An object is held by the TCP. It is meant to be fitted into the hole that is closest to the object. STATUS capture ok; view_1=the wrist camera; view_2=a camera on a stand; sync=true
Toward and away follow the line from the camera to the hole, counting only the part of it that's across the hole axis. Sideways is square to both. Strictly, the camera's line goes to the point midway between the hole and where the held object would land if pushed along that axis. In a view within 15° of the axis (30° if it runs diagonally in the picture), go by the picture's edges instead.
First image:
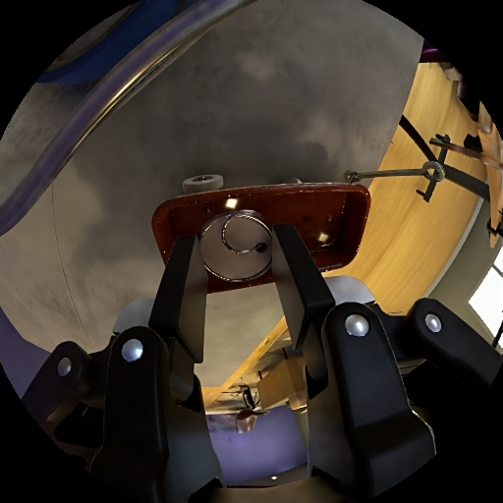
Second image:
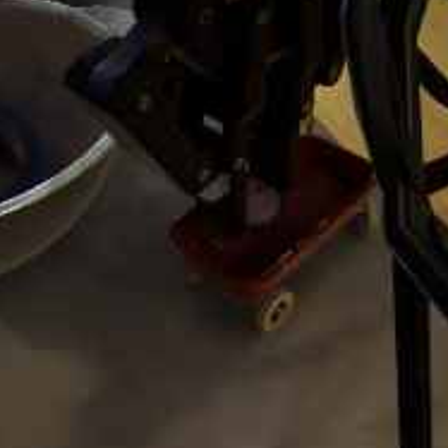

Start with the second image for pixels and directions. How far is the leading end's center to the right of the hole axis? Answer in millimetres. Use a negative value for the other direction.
-14.6

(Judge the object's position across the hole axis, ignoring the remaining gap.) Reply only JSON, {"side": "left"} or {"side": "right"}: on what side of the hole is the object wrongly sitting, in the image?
{"side": "left"}

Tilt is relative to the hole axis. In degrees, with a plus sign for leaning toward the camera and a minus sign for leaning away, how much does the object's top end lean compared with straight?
+4.2°

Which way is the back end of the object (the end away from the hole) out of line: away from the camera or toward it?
Toward it

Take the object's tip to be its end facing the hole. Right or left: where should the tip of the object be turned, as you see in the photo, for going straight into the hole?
left

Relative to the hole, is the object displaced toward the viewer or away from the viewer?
Toward the viewer

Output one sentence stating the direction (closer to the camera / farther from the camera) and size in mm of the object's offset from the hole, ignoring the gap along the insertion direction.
The object is 11.0 mm closer to the camera.
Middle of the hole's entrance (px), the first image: [277, 242]
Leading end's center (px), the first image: [238, 247]
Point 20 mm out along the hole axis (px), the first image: [295, 272]
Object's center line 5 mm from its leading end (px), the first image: [239, 254]
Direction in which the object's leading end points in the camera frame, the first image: [-0.10, -0.57, 0.82]
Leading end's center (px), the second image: [247, 202]
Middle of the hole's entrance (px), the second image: [282, 199]
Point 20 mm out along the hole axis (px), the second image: [285, 163]
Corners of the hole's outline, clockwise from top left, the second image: [168, 229], [306, 132], [382, 170], [250, 284]
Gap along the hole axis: 6.4 mm
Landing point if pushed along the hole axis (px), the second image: [246, 213]
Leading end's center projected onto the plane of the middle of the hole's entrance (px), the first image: [236, 238]
